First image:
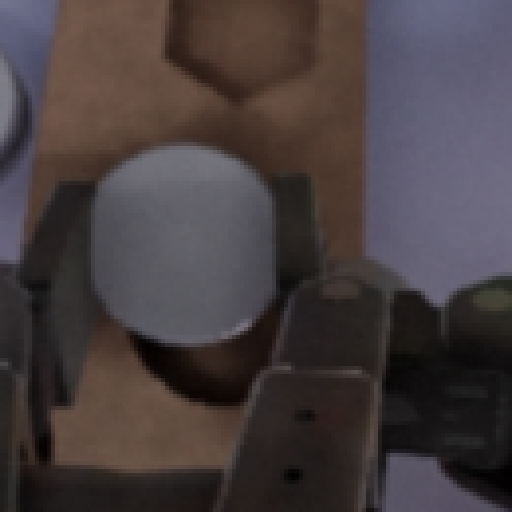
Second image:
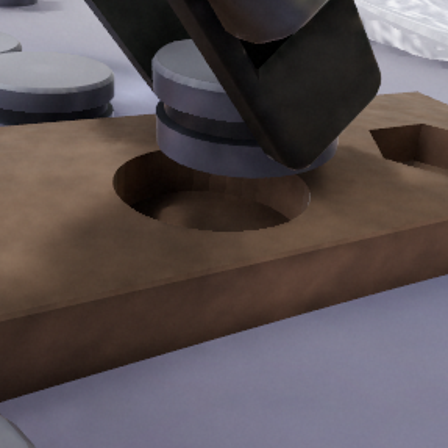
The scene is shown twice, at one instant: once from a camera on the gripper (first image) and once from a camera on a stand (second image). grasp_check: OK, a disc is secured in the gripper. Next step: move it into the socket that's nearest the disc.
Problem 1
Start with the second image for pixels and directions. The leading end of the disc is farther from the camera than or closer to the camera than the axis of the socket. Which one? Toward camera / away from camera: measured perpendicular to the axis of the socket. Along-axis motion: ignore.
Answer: farther
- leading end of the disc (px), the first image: (191, 252)
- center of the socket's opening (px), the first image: (221, 311)
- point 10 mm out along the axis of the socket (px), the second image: (217, 129)
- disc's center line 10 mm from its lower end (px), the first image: (186, 245)
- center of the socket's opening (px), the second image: (212, 184)
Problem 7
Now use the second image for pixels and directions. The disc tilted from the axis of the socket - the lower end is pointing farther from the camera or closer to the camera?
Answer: farther
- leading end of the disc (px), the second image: (246, 143)
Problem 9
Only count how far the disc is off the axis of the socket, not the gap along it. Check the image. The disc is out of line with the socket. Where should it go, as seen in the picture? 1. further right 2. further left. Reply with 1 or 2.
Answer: 2
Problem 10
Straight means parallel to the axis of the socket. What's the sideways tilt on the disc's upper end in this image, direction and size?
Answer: Left, 4°
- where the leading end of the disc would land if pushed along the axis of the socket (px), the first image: (194, 256)
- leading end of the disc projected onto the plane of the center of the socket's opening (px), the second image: (244, 165)
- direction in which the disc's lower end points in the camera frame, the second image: [-0.04, 0.84, 0.55]
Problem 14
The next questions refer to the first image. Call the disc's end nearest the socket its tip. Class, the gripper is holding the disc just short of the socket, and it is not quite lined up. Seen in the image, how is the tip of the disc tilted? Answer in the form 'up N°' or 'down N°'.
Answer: up 4°
